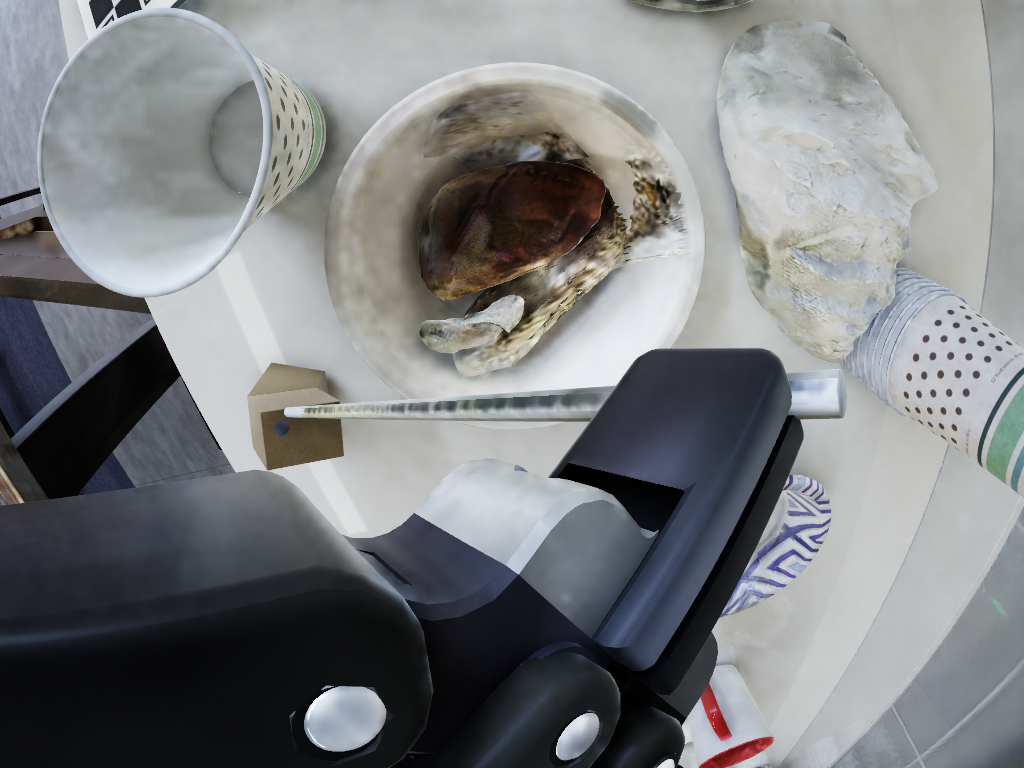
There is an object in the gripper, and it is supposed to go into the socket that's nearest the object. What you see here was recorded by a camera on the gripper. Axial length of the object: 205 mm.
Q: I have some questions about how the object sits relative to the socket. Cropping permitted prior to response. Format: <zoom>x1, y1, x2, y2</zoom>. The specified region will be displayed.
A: <zoom>220, 370, 320, 470</zoom>
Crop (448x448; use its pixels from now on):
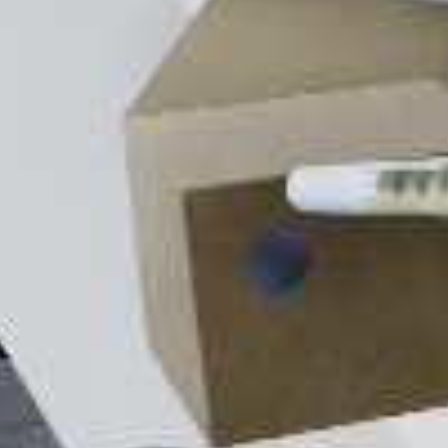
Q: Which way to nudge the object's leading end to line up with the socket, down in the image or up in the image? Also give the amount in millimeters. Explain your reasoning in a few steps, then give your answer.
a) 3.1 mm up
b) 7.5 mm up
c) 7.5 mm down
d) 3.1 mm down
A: Leading end at (307, 189), socket at (277, 261)
Gap along the axis ≈ 3.0 mm
Pushed straight in, it lands at (300, 183)
Its miss has a component of 74.4 px up in the image
Scale that way ≈ 9.89 px/mm
Offset = 74.4 / 9.89 = 7.5 mm
=> c
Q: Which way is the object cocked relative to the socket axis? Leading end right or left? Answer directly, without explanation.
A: left
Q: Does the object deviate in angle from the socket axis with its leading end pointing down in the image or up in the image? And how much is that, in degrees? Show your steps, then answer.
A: Leading end at (307, 189)
30 mm back along its center line: (401, 187)
If it were straight, that would be at (388, 261)
The difference has a component of 69.0 px up in the image
At about 11.4 px/mm, that's 69.0 / 11.4 = 6.1 mm
Its back end leans asin(6.1 / 30) = 12° that way, so its leading end points down in the image
=> down, 12°
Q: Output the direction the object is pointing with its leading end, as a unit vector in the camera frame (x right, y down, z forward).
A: [-0.66, 0.05, 0.75]
